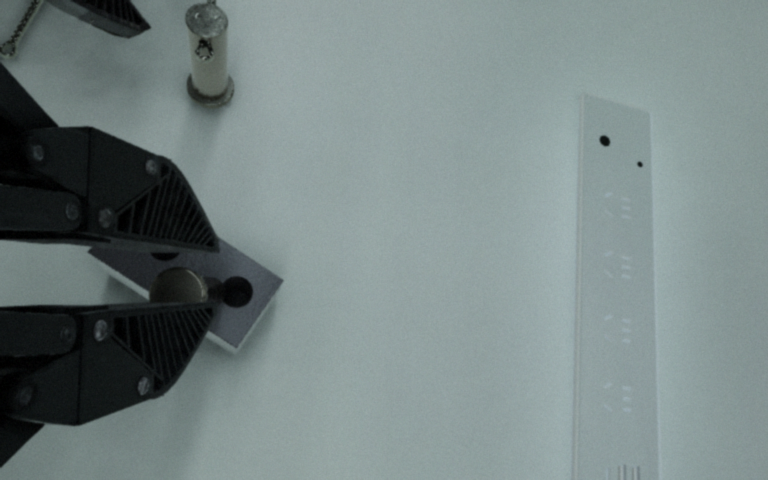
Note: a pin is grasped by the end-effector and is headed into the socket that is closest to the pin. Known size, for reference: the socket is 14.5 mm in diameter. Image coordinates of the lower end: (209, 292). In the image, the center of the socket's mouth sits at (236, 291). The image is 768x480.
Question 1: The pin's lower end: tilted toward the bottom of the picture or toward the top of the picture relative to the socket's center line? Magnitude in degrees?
10.8° up
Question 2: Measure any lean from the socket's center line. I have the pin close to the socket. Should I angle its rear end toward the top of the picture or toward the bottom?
Top
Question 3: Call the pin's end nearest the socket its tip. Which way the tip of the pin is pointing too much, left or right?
It points too much to the right.
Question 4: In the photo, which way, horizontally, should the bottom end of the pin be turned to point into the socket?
Left
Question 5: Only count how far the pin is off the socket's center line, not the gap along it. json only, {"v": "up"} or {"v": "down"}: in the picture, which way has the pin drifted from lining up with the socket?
{"v": "down"}
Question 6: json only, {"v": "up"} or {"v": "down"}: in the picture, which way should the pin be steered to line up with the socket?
{"v": "up"}
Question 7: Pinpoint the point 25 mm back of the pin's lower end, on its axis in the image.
(199, 293)
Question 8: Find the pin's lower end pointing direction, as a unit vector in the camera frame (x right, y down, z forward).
[-0.14, 0.09, 0.99]
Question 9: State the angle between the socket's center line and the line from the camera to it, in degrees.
10.1
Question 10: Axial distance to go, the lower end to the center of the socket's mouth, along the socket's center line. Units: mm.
Can't tell exactly when looking along the axis: about 0 to 18 mm. A look from the side would settle it.
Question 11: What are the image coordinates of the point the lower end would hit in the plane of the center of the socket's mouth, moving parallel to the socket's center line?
(210, 294)
